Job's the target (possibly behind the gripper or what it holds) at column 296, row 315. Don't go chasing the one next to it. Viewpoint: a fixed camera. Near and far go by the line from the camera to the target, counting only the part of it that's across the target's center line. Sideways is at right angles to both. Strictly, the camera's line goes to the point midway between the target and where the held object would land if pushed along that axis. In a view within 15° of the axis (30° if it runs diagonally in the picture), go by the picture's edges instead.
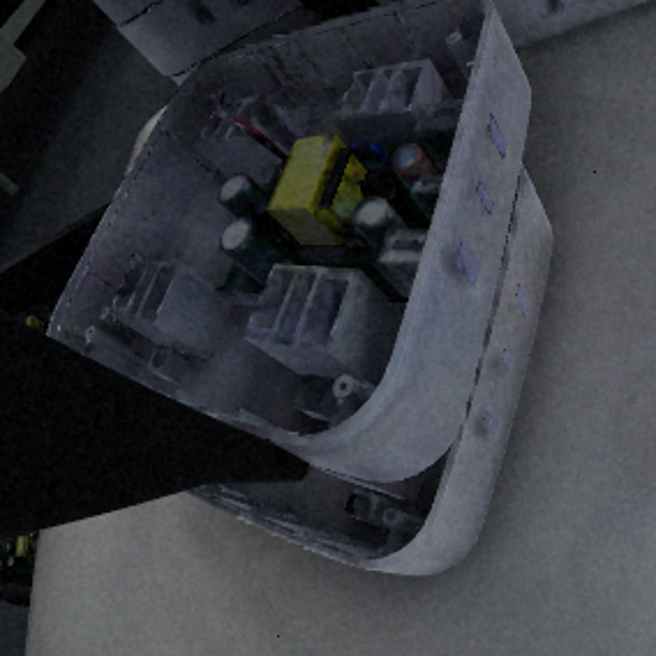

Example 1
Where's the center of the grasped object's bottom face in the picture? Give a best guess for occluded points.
(307, 241)
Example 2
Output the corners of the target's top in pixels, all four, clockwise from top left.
(239, 165), (537, 137), (412, 591), (102, 449)
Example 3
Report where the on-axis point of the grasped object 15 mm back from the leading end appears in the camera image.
(267, 203)
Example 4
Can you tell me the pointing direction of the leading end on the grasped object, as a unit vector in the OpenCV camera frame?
[0.53, 0.56, 0.64]
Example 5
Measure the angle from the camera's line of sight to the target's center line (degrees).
46.1 deg
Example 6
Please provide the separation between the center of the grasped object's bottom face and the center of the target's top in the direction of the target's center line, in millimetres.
9 mm
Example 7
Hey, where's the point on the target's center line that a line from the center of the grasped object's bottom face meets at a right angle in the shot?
(273, 297)
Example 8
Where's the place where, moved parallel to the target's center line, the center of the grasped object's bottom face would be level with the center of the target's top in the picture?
(328, 262)
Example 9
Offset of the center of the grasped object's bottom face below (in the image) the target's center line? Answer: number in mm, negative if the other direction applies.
-14
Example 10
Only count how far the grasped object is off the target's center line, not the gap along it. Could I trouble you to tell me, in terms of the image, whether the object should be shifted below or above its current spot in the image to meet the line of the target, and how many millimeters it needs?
Below, 14 mm
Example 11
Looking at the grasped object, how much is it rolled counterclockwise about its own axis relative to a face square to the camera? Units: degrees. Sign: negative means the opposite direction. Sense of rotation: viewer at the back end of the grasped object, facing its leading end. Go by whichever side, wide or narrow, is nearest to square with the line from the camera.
32.0
